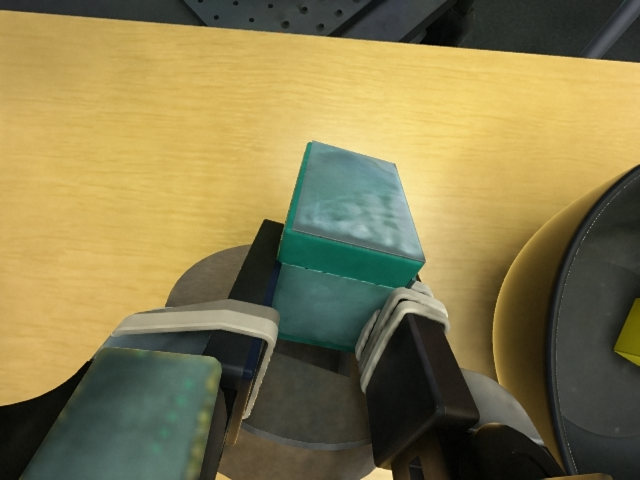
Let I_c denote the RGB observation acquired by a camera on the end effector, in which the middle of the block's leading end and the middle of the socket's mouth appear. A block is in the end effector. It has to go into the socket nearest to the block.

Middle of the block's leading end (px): (316, 287)
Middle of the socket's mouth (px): (308, 305)
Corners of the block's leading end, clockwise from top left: (285, 236), (354, 252), (358, 356), (260, 337)
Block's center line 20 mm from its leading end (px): (334, 241)
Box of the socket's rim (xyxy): [235, 260, 355, 377]
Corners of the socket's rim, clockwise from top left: (282, 260), (355, 284), (349, 377), (235, 338)
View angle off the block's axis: 40 degrees
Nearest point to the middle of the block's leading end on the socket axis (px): (313, 289)
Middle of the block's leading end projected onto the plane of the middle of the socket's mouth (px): (310, 302)
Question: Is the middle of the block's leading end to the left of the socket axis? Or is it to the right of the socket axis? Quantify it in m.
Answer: 0.0004 m right
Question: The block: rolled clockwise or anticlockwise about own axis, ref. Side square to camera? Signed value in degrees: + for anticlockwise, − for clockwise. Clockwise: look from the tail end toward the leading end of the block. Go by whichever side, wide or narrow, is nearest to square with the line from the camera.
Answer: 12
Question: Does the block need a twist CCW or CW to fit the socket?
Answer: It needs a 9° twist CW.
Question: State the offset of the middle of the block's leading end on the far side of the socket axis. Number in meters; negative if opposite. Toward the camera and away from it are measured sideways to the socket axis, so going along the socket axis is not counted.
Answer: 0.0018
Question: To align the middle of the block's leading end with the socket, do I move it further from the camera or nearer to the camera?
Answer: Nearer
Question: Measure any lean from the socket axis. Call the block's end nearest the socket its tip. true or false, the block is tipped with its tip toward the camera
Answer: false
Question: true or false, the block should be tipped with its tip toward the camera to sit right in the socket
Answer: true
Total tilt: 16 degrees
